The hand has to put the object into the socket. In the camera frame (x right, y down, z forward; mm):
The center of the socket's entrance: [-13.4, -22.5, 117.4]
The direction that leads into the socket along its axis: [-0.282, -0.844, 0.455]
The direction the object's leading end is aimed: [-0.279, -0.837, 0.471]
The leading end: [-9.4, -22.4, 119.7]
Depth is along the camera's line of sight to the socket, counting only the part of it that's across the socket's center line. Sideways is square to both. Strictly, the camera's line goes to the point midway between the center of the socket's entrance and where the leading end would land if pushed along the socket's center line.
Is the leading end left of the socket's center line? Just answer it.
No
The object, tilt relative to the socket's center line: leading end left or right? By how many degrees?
0°
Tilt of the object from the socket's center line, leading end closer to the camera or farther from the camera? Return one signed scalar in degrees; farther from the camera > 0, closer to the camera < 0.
+1
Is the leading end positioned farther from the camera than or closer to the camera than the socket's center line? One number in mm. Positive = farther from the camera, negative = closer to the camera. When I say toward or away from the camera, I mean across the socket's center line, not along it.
+3
